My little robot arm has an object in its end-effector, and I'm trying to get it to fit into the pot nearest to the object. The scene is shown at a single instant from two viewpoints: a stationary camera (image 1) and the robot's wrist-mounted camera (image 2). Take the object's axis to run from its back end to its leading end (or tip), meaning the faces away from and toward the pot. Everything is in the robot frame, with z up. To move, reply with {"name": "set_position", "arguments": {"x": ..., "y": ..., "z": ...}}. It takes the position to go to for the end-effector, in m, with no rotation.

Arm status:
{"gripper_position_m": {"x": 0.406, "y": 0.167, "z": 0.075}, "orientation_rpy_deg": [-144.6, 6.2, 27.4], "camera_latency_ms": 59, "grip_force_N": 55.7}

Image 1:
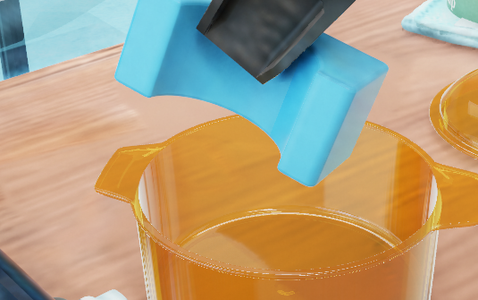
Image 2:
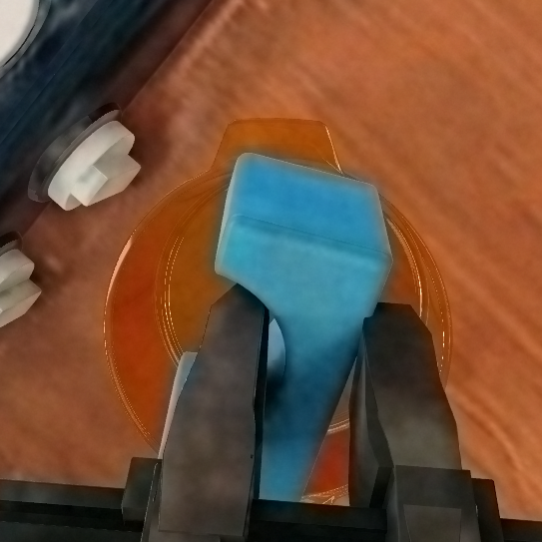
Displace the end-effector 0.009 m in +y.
{"name": "set_position", "arguments": {"x": 0.406, "y": 0.176, "z": 0.075}}
